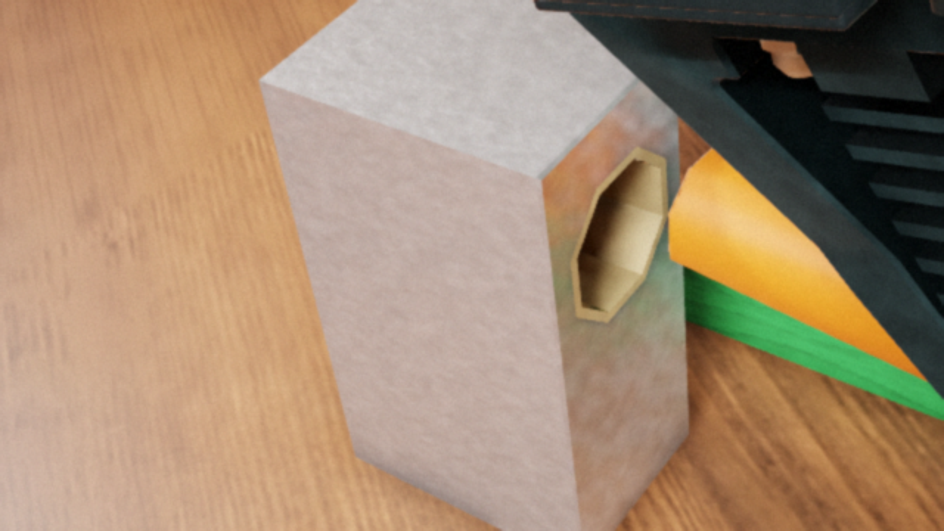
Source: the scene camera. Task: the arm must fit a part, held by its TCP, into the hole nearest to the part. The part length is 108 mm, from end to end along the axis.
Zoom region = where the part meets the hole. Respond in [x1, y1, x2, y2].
[410, 0, 920, 510]
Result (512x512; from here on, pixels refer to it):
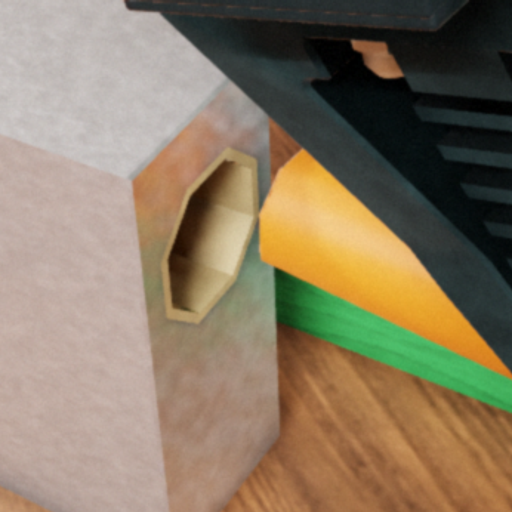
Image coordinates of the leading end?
[293, 201]
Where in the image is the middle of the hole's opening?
[212, 237]
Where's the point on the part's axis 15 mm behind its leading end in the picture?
[386, 242]
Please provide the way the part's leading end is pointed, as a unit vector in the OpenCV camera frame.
[-0.75, -0.39, 0.54]
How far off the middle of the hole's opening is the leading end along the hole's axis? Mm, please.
7.6 mm
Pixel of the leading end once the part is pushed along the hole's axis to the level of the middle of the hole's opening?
[246, 185]
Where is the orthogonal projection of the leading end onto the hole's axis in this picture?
[260, 254]
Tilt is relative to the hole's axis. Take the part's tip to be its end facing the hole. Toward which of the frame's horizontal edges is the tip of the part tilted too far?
Toward the top edge
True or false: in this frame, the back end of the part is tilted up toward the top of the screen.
False
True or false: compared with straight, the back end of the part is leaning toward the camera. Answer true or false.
true
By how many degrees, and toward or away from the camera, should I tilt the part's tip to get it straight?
3.1 degrees, toward the camera.
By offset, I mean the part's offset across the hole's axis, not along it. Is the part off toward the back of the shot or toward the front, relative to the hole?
Toward the back
